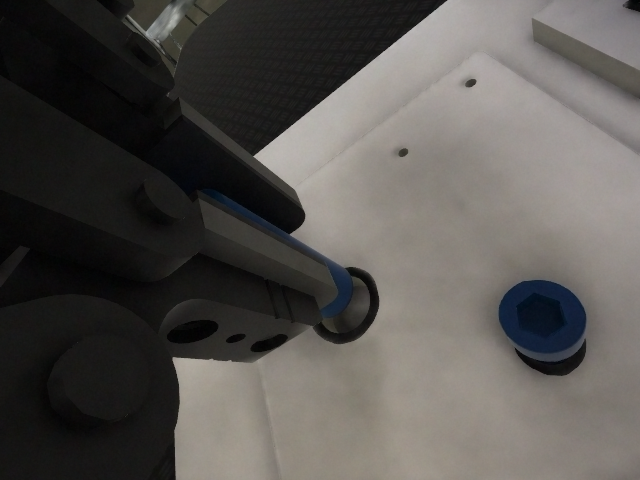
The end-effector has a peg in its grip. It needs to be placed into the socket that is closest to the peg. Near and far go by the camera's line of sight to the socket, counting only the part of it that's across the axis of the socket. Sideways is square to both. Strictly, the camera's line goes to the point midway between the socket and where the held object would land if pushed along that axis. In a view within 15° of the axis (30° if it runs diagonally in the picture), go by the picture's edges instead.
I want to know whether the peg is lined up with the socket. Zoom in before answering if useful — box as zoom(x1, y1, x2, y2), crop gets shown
zoom(280, 240, 400, 360)
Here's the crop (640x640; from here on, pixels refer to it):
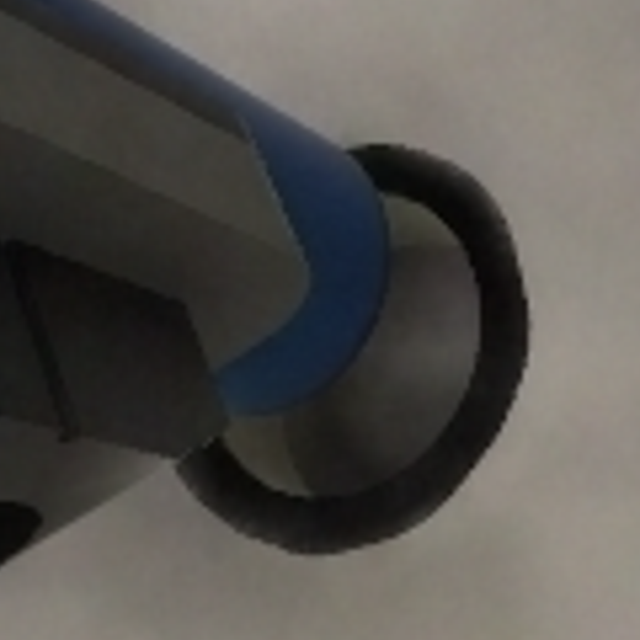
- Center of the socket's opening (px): (335,337)
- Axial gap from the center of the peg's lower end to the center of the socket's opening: 4.4 mm
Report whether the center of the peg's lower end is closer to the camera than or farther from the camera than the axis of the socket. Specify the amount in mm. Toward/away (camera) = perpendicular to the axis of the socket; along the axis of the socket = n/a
Farther, 3.1 mm
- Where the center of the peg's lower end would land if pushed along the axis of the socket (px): (304,296)
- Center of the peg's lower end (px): (263,270)
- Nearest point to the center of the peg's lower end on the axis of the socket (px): (294,312)
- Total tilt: 6 deg
